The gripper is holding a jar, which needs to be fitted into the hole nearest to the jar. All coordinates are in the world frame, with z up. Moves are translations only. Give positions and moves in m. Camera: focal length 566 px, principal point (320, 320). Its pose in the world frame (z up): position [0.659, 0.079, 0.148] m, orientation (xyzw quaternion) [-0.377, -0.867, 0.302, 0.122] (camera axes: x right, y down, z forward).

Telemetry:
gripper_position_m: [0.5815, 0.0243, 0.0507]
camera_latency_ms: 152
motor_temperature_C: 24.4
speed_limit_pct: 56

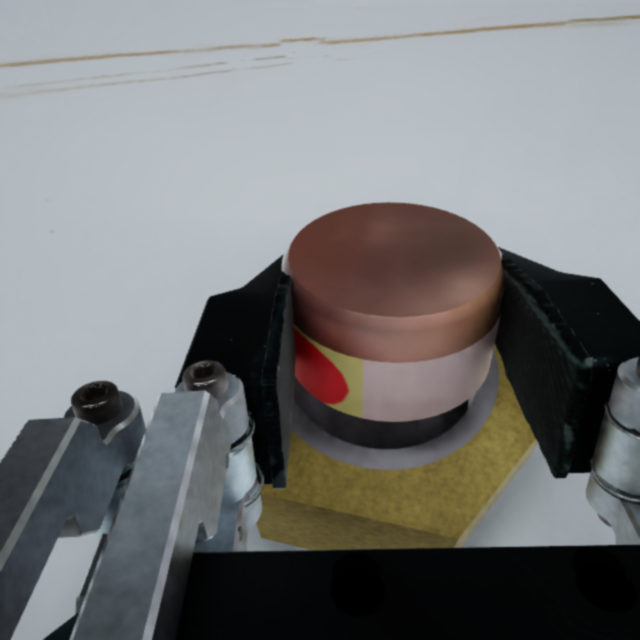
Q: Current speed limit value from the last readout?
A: 56%
